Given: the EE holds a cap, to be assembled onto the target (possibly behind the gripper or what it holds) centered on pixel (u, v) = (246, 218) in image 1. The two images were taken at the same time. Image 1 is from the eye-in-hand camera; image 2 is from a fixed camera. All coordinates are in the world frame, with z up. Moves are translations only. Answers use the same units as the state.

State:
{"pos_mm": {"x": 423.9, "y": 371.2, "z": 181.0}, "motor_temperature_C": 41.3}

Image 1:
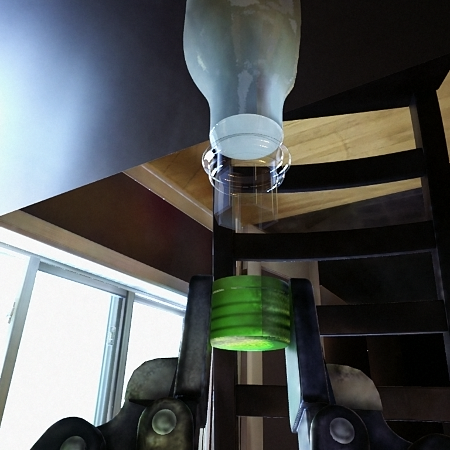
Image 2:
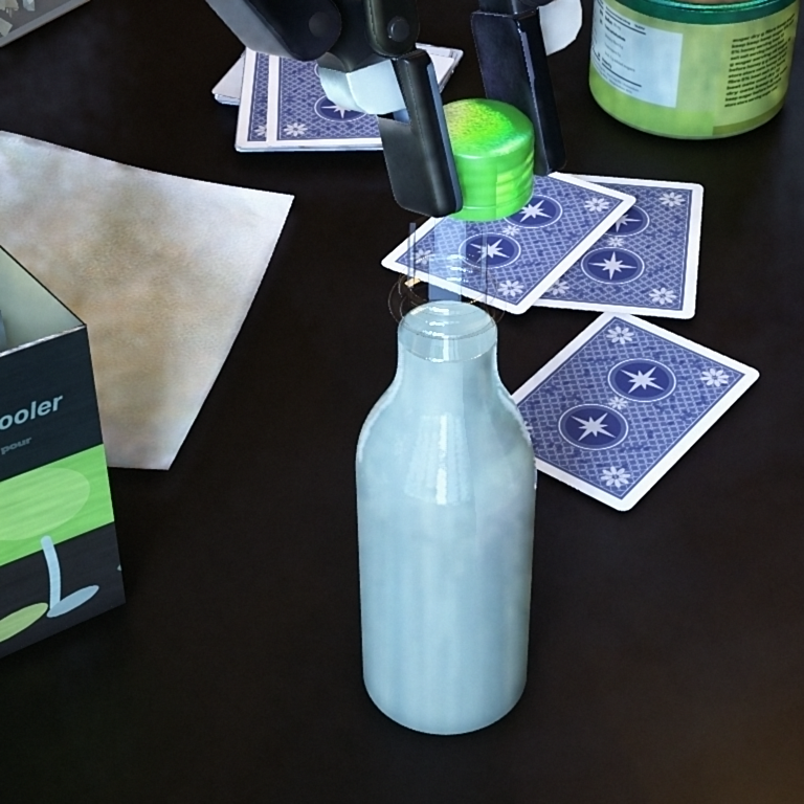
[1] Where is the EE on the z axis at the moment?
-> 181.0
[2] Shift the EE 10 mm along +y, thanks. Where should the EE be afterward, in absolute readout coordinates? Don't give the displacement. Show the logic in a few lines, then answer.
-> Now at {"x": 423.9, "y": 371.2, "z": 181.0}
Move by {"x": 0.0, "y": 10.0, "z": 0.0}
x: 423.9 + 0.0 = 423.9
y: 371.2 + 10.0 = 381.2
z: 181.0 + 0.0 = 181.0
Answer: {"x": 423.9, "y": 381.2, "z": 181.0}
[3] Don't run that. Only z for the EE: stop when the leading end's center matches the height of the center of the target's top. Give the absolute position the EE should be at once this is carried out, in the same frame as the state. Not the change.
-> {"x": 423.9, "y": 371.2, "z": 162.0}
